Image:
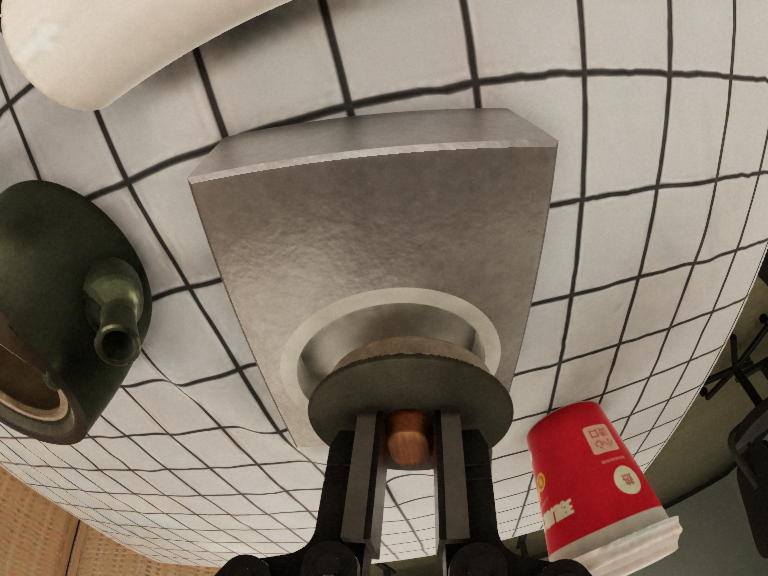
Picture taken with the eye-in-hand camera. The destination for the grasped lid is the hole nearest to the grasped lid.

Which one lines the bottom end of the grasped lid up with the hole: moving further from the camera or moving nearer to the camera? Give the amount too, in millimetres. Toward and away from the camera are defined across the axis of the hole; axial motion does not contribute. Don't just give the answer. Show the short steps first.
Leading end at (411, 393), hole at (392, 375)
Gap along the axis ≈ 7.6 mm
Pushed straight in, it lands at (407, 374)
Its miss has a component of 1.2 px further from the camera
Scale that way ≈ 1.91 px/mm
Offset = 1.2 / 1.91 = 0.6 mm
Final answer: Nearer, 0.6 mm
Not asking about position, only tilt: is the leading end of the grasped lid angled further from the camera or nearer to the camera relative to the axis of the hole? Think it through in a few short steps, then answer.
If it were straight, the grasped lid would be seen about 54° from end-on
It's seen about 53° from end-on
Its tail end leans 54 - 53 = 1° nearer to the camera, so its leading end points further from the camera
Final answer: Further
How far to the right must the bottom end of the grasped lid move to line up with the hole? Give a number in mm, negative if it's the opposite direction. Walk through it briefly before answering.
Leading end at (411, 393), hole at (392, 375)
Gap along the axis ≈ 7.6 mm
Pushed straight in, it lands at (407, 374)
Its miss has a component of 15.2 px to the right
Scale that way ≈ 3.07 px/mm
Offset = 15.2 / 3.07 = 5.0 mm
Final answer: -5.0
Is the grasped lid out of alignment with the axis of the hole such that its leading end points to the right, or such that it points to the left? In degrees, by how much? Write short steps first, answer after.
Leading end at (411, 393)
20 mm back along its center line: (409, 448)
If it were straight, that would be at (420, 448)
The difference has a component of 10.6 px to the left
At about 3.55 px/mm, that's 10.6 / 3.55 = 3.0 mm
Its tail end leans asin(3.0 / 20) = 9° that way, so its leading end points to the right
Final answer: Right, 9°
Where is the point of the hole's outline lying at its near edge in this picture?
(380, 304)
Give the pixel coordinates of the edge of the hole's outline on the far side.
(401, 424)
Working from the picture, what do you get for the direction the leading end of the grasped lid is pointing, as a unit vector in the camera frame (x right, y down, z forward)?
[0.06, -0.61, 0.79]
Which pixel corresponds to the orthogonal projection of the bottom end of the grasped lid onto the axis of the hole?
(395, 394)
